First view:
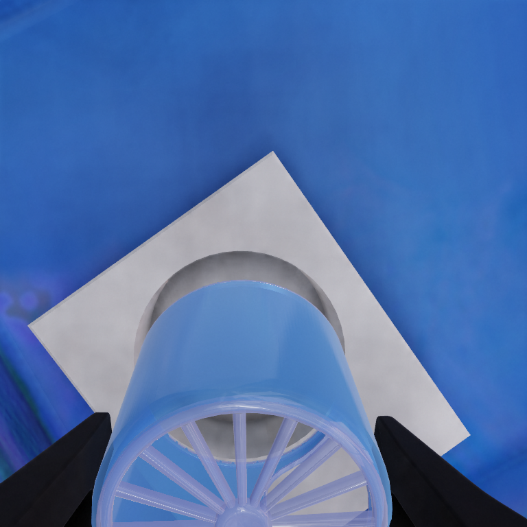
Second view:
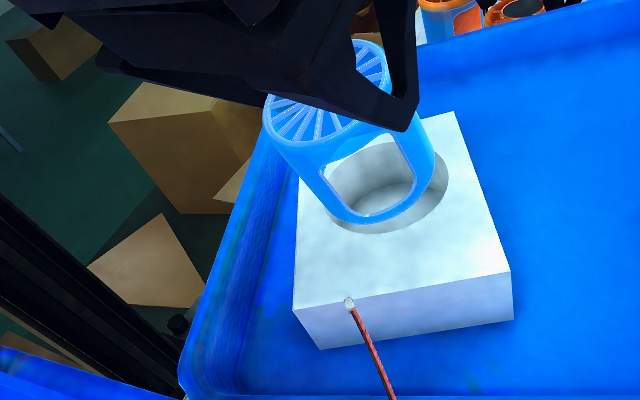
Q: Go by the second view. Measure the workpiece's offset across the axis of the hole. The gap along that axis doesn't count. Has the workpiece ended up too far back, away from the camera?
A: No
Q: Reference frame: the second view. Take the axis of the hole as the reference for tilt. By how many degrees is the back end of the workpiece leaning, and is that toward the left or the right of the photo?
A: 9°, toward the left.
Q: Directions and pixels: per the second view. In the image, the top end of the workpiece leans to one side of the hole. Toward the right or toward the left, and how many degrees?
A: Toward the left, 9°
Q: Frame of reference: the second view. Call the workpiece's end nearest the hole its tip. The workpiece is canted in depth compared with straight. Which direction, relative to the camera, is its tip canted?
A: Away from the camera
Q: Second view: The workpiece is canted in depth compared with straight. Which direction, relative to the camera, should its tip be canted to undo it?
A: Toward the camera
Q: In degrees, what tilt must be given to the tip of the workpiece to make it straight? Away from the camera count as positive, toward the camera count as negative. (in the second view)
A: -9°
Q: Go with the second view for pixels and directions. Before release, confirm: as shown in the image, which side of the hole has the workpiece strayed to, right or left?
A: Left
